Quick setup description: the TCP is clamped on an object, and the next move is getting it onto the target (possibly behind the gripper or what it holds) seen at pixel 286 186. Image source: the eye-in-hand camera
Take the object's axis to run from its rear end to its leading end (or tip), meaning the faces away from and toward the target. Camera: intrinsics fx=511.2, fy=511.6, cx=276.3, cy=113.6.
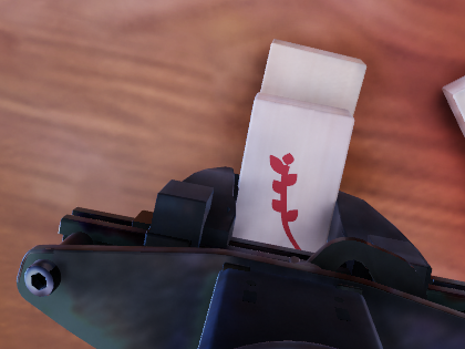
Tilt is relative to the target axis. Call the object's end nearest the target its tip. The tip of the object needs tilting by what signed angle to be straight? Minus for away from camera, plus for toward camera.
+3°
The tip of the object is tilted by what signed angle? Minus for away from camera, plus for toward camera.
-3°
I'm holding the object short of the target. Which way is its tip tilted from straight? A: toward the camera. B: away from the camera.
B
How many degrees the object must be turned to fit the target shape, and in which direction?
2° clockwise
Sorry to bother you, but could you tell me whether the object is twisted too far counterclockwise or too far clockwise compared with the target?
Counterclockwise
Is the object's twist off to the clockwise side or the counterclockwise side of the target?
counterclockwise
